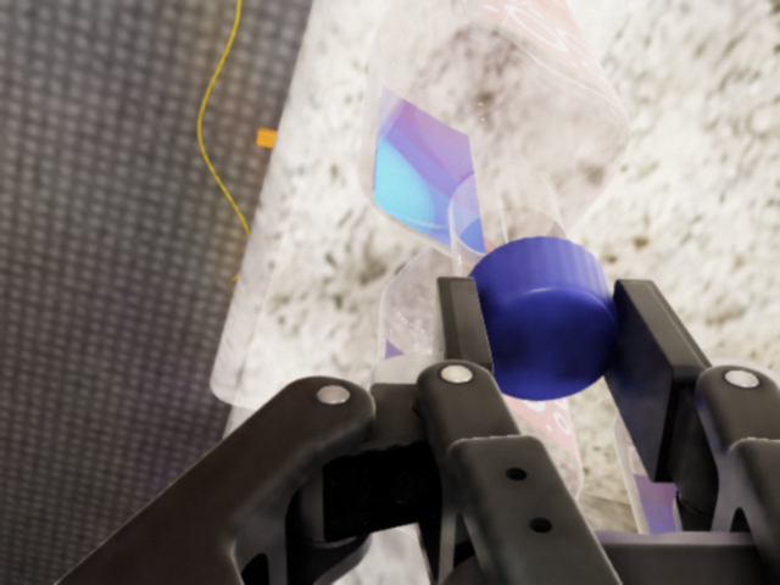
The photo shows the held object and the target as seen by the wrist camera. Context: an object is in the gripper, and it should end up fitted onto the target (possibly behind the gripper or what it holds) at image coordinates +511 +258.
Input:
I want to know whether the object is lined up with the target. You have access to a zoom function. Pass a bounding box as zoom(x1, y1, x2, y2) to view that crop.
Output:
zoom(360, 120, 650, 410)
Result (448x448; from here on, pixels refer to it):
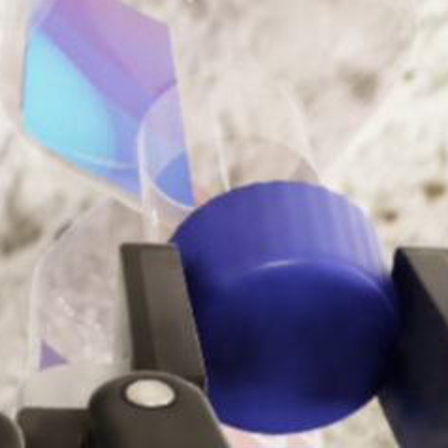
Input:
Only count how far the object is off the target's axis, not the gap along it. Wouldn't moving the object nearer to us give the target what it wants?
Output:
Yes
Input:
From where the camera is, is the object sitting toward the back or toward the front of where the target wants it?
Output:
back
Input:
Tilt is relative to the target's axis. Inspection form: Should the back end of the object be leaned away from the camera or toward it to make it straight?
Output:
The back end should be leaned 2° toward the camera.
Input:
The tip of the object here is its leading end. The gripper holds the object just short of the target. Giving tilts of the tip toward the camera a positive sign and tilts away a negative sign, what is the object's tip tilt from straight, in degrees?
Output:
+2°
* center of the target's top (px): (234, 215)
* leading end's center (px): (270, 276)
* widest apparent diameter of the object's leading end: 229 px
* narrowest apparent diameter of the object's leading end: 180 px
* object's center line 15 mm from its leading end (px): (285, 345)
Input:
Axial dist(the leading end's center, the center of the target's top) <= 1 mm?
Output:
no
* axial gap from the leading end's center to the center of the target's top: 10.4 mm
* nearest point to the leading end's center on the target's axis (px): (242, 255)
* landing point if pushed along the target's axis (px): (261, 234)
